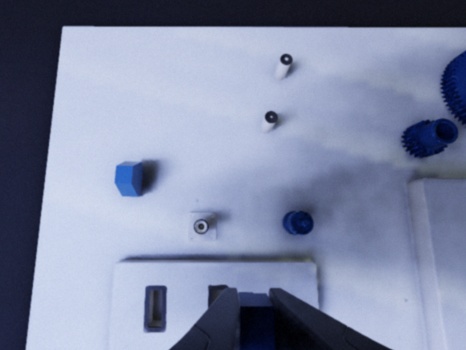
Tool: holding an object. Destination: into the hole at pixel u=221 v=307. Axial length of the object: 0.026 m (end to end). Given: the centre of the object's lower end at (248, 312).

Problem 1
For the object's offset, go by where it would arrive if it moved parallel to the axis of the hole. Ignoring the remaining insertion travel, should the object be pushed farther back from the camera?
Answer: Yes.
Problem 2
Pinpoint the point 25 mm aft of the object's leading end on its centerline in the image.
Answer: (257, 339)
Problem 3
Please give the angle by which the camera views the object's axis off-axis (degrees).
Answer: 19°
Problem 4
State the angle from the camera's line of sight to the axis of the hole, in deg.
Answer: 16°
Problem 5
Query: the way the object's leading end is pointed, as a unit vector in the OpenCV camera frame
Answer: [0.00, 0.16, 0.99]
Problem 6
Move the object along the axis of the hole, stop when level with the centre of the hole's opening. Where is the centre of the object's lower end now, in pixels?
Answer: (239, 290)
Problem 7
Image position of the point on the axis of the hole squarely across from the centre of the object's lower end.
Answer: (224, 335)
